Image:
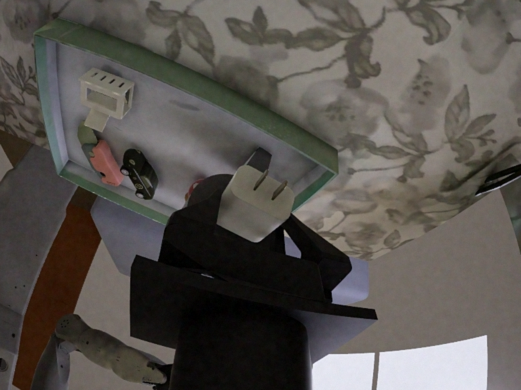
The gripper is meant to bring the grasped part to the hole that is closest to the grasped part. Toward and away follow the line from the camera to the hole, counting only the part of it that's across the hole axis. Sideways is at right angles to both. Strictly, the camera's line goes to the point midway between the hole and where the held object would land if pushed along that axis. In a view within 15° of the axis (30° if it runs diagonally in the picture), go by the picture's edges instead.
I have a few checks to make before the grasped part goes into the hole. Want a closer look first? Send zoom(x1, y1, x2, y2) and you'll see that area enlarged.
zoom(150, 120, 310, 280)
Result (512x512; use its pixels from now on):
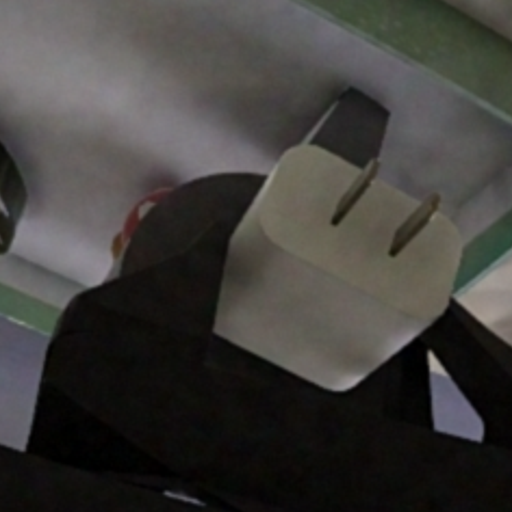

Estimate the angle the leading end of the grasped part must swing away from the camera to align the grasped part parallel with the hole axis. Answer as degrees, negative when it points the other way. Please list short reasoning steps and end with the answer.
Leading end at [289, 316]
50 mm back along its center line: [384, 208]
If it were straight, that would be at [405, 217]
The difference has a component of 9.2 px towards the camera
At about 3.87 px/mm, that's 9.2 / 3.87 = 2.4 mm
Its back end leans asin(2.4 / 50) = 3° that way, so its leading end points away from the camera
So: -3

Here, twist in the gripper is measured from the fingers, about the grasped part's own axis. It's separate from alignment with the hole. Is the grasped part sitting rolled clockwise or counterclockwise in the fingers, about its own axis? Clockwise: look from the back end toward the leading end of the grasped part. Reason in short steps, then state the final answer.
Across its leading end, its midline runs from [210, 275] to [366, 355]
Square in the fingers, that would run from [205, 287] to [369, 342]
So it's rolled about 9° clockwise
So: clockwise

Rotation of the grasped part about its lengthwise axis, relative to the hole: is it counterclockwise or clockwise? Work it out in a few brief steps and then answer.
Across its leading end, its midline runs from [210, 275] to [366, 355]
Matched to the hole, that would run from [211, 273] to [365, 357]
So it's rolled about 2° counterclockwise
So: counterclockwise

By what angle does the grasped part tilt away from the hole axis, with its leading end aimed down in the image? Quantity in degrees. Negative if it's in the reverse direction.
4

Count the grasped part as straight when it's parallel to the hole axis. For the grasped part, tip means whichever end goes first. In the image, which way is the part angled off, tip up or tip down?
Tip down
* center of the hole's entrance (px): [274, 308]
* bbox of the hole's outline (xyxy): [186, 231, 355, 388]
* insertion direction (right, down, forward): [-0.49, 0.44, 0.75]
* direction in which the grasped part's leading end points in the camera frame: [-0.41, 0.47, 0.78]
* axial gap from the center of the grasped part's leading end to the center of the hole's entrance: 5.9 mm
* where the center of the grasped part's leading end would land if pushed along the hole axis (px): [278, 325]
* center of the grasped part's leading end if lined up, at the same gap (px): [284, 299]
